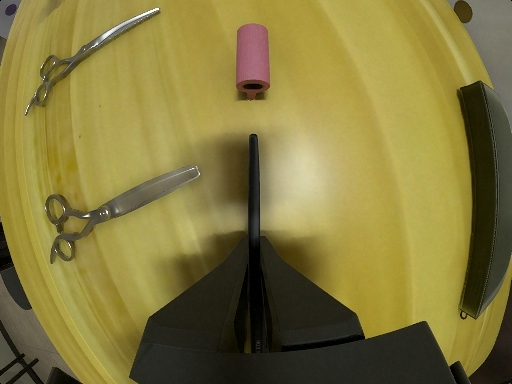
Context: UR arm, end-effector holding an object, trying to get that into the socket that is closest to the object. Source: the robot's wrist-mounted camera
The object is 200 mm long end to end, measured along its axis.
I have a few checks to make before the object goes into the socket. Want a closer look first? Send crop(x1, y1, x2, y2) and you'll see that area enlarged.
crop(170, 70, 310, 210)
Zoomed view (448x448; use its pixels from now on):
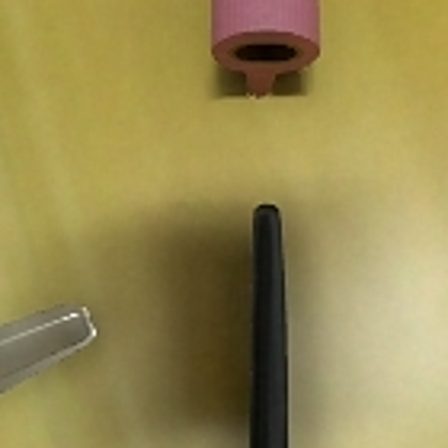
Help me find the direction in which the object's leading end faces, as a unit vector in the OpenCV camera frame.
[0.00, -1.00, -0.04]
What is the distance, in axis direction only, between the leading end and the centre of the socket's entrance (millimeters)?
24 mm
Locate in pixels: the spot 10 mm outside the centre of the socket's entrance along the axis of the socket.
(266, 108)
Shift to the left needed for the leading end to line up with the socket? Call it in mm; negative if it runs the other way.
0
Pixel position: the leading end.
(266, 203)
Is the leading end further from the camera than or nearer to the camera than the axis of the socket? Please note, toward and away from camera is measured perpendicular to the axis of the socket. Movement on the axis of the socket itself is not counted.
Further
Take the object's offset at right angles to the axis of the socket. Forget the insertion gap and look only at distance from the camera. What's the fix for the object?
Move it toward the camera.
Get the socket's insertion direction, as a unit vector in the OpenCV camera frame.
[-0.01, -1.00, -0.05]
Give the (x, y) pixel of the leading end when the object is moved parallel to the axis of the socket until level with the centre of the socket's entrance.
(265, 71)
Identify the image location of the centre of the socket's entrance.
(265, 53)
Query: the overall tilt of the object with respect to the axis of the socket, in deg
1.2 deg
